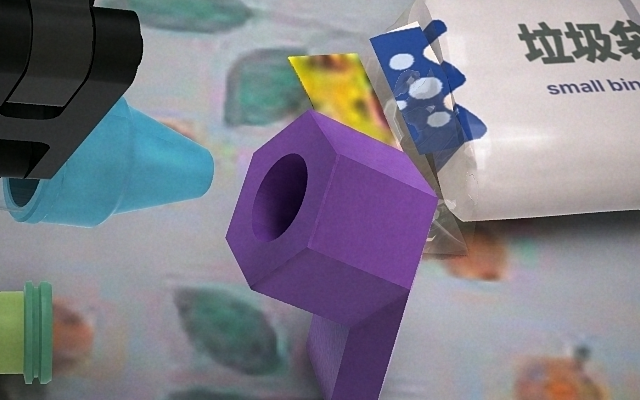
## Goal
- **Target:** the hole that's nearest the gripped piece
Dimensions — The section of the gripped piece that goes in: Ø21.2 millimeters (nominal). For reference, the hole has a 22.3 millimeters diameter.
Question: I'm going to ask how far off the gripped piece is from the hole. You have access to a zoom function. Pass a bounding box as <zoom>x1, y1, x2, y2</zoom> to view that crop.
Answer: <zoom>10, 20, 390, 400</zoom>
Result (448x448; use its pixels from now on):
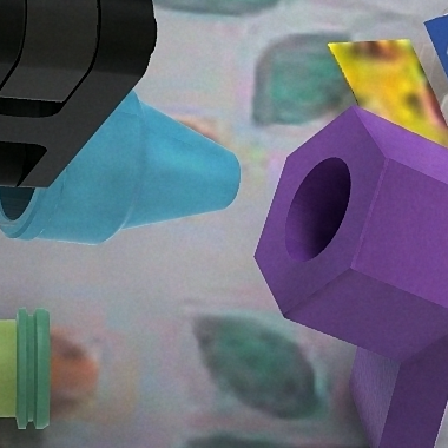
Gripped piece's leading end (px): (229, 181)
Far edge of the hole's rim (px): (292, 199)
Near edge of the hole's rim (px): (342, 220)
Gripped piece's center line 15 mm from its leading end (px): (158, 169)
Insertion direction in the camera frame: [0.79, 0.34, 0.51]
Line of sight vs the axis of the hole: 61°
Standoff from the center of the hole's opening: 21.5 mm
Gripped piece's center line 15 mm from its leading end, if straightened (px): (163, 153)
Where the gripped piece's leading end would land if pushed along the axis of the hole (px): (319, 218)
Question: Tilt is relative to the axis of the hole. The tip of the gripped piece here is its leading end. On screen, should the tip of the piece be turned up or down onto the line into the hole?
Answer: down
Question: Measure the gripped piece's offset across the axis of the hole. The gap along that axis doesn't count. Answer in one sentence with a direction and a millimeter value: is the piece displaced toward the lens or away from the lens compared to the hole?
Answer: It is displaced 2.3 mm toward the lens.
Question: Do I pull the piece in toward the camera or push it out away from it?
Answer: Push it out away from the camera, 2.3 mm.
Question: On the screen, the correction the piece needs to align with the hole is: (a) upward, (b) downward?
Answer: (a) upward
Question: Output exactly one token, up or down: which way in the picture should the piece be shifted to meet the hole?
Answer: up
